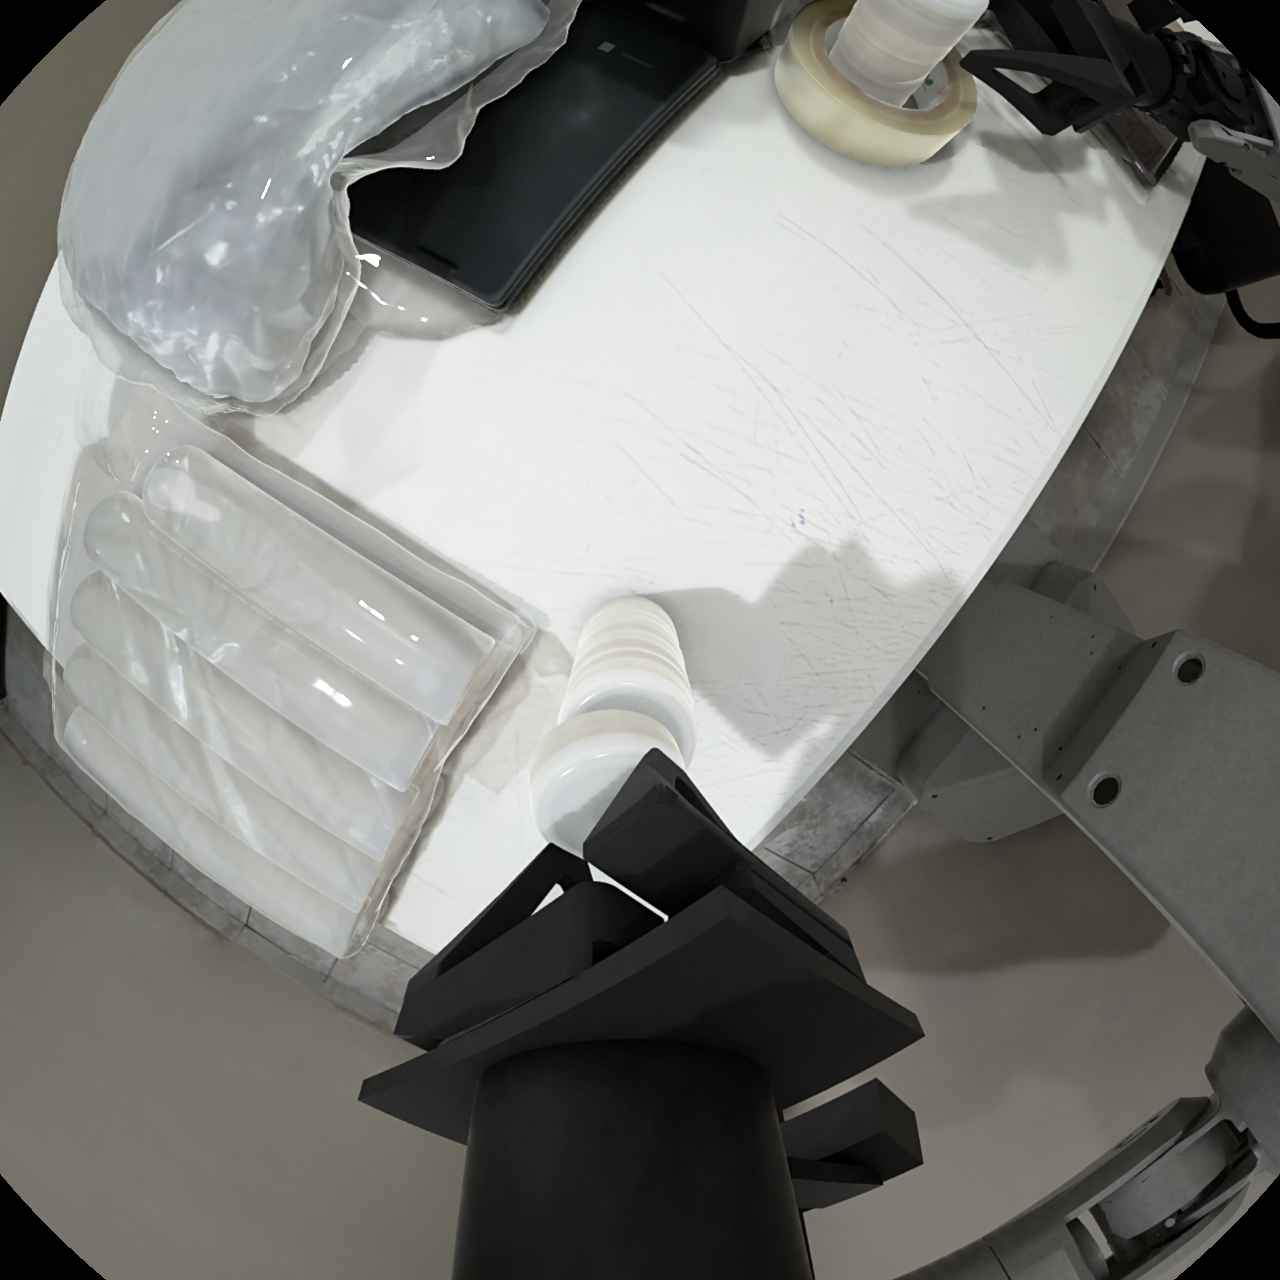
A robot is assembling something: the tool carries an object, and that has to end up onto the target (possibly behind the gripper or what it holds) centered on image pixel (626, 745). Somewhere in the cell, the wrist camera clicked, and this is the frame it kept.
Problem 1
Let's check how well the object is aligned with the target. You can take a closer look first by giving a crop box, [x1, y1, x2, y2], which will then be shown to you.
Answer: [500, 600, 810, 910]
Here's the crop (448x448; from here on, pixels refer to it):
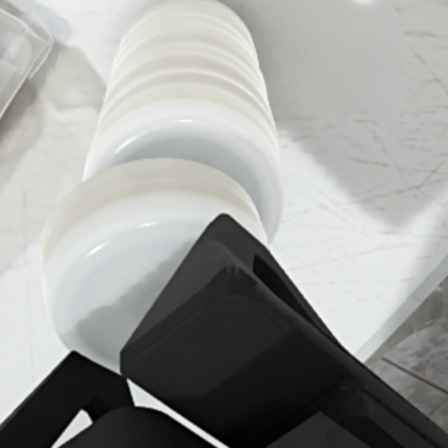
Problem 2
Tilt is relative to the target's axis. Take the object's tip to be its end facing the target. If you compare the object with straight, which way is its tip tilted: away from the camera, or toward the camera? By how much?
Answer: Toward the camera, 10 degrees
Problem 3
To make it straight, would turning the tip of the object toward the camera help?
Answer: No
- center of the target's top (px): (183, 209)
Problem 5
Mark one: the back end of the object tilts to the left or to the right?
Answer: right
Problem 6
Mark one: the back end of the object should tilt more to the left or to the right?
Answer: left
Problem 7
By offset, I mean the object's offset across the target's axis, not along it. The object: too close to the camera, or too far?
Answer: Too far
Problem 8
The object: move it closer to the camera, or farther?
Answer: Closer
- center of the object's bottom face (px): (151, 248)
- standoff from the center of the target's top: 13 mm
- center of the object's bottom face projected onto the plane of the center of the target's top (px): (153, 223)
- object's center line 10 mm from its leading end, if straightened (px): (150, 271)
